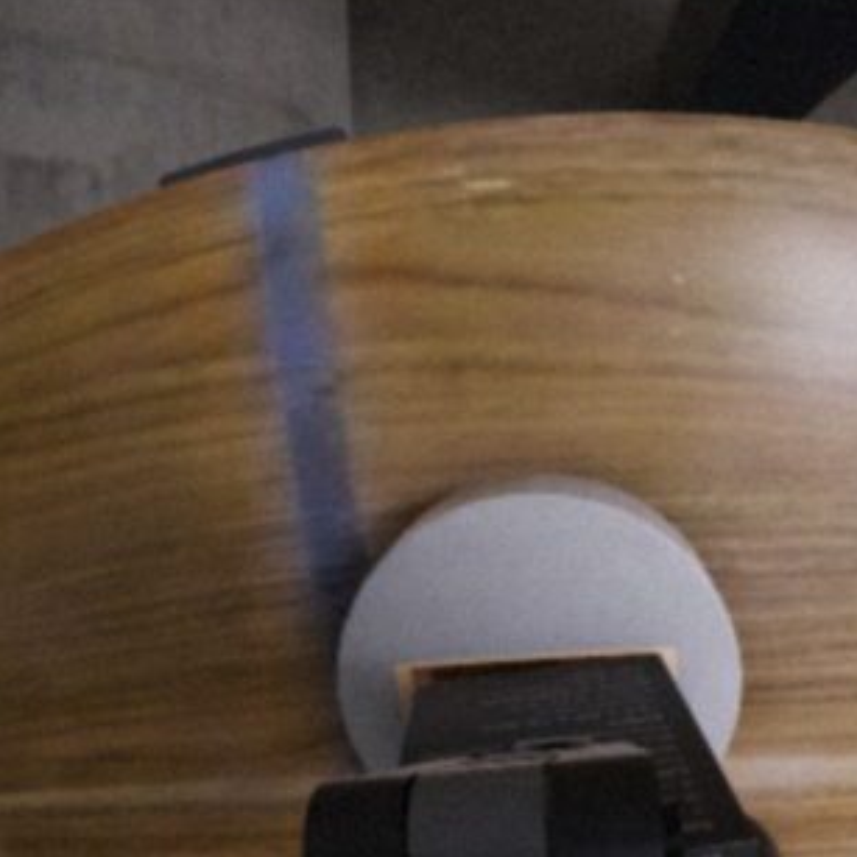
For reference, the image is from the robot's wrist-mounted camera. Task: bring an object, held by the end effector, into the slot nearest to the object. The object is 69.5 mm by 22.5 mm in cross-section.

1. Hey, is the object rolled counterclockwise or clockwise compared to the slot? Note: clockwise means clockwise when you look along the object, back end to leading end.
Counterclockwise
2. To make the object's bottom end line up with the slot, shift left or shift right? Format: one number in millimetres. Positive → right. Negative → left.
-2
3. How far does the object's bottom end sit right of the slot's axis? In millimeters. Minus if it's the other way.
2
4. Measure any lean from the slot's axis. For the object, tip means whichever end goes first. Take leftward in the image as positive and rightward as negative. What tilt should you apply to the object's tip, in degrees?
-5°
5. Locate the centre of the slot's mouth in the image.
[536, 697]
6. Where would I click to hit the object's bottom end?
[542, 705]
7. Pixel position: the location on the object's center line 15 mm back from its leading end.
[545, 728]
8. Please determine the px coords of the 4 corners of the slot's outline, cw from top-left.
[410, 668], [659, 653], [660, 728], [423, 741]
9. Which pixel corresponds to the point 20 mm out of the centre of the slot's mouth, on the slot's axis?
[533, 730]
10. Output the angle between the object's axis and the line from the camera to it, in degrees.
25°
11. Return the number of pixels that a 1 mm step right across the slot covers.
3.5
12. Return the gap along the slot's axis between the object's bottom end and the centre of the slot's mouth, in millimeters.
5 mm
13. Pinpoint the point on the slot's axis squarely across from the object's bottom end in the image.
[536, 705]
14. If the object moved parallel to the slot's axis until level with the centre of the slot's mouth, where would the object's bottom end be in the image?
[542, 697]
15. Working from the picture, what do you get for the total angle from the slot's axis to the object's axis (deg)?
6°
